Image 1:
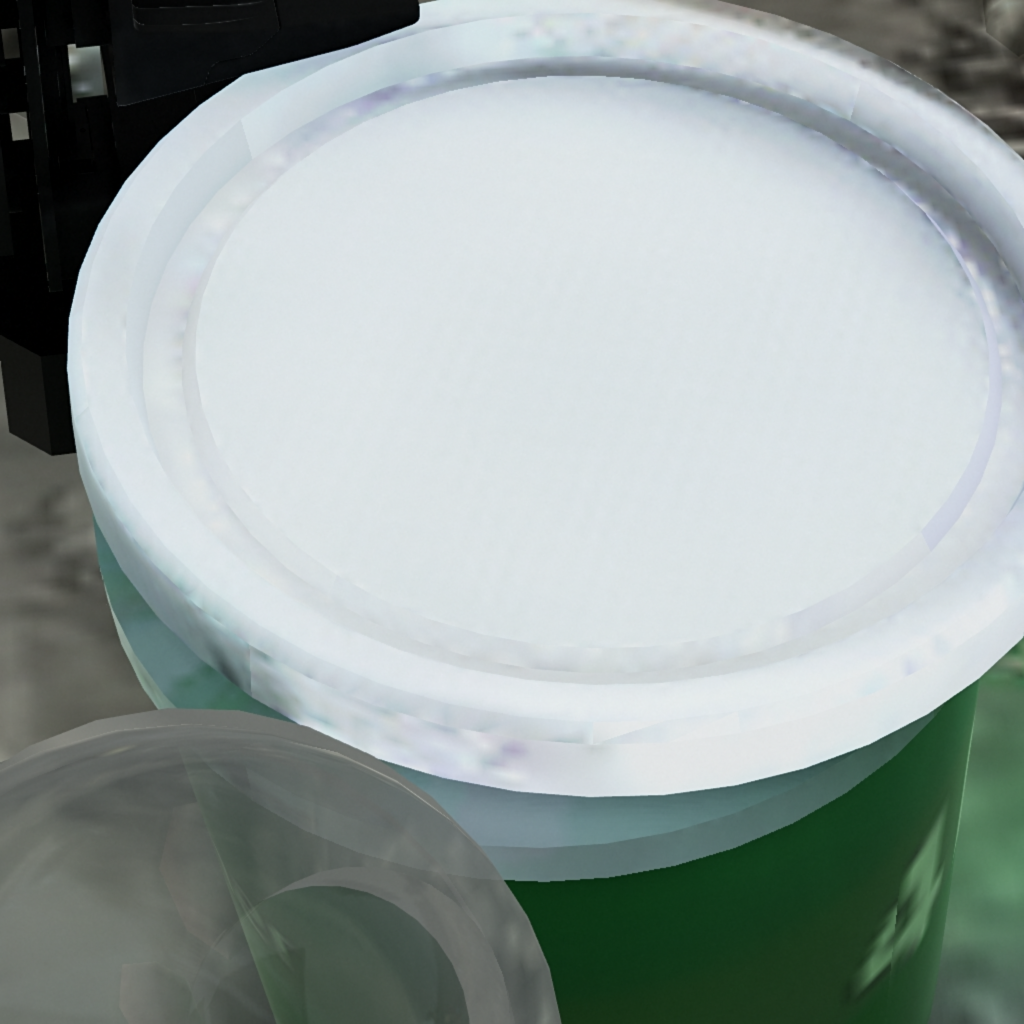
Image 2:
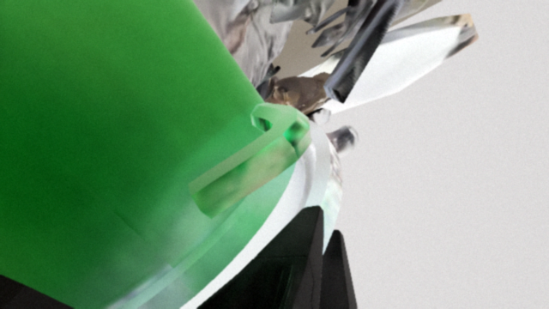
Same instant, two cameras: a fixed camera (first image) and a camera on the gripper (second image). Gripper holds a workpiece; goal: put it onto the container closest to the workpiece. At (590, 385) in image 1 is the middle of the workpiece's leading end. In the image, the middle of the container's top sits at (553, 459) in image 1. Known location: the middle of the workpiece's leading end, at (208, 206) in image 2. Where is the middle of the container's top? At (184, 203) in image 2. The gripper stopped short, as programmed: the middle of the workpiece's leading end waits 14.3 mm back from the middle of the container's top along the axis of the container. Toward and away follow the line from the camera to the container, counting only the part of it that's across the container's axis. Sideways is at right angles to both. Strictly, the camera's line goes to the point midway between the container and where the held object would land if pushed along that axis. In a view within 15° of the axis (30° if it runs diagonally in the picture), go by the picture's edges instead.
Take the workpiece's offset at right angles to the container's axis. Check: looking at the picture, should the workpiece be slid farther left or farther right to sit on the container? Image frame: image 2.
Farther left
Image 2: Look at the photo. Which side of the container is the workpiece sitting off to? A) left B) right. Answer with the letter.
B
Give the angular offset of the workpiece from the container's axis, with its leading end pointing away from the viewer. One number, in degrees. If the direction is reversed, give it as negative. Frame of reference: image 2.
-1
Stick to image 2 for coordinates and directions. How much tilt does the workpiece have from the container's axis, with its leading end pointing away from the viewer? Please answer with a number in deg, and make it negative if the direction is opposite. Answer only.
-1
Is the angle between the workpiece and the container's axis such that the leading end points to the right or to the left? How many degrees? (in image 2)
Left, 6°
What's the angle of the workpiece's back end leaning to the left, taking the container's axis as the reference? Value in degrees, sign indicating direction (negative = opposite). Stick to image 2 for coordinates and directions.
-6
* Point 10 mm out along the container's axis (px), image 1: (550, 429)
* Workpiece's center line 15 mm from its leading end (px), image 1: (593, 335)
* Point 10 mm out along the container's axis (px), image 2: (193, 212)
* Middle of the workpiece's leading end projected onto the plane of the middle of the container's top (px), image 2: (197, 193)
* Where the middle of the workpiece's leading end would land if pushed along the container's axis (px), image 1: (594, 429)
